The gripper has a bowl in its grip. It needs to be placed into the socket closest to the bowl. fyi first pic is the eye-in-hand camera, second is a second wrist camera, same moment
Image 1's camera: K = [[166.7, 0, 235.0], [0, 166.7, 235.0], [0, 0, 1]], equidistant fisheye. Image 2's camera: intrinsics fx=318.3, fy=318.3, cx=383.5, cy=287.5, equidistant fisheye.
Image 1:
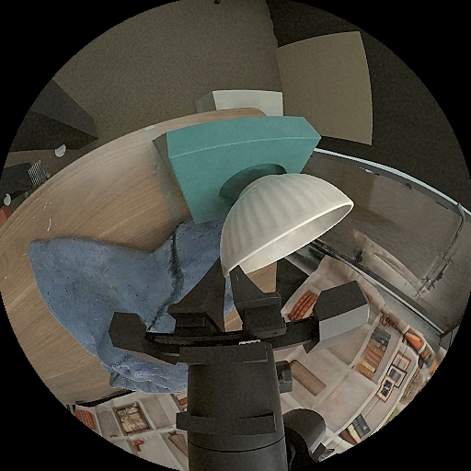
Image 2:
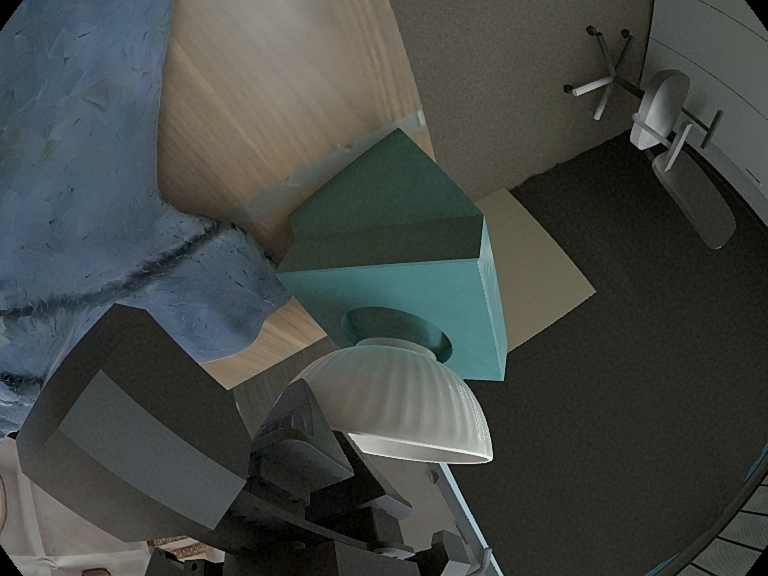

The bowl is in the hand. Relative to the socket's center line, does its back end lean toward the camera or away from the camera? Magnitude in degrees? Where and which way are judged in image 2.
Away, 3.3°
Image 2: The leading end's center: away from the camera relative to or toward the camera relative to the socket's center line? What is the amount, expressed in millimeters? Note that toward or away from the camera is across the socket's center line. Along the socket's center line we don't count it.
Away, 4 mm
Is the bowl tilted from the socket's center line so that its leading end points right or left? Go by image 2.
Left
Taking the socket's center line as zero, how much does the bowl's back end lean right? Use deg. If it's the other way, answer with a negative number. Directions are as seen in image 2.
6.4
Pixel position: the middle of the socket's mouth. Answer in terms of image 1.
(254, 188)
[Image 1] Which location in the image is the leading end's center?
(261, 193)
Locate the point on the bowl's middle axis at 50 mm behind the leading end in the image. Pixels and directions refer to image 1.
(284, 232)
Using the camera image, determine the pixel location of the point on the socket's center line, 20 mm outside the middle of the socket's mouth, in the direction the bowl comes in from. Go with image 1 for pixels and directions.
(260, 203)
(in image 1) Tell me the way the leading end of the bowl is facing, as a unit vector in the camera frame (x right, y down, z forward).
[-0.41, -0.86, 0.32]
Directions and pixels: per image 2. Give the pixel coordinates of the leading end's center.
(395, 355)
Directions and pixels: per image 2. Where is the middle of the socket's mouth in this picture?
(395, 341)
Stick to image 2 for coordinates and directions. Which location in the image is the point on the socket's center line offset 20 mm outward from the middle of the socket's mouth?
(387, 367)
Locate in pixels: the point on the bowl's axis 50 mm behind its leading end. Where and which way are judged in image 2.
(382, 426)
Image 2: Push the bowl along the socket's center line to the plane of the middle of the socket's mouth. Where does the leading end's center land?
(398, 345)
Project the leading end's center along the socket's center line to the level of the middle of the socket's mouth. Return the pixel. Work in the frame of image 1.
(258, 186)
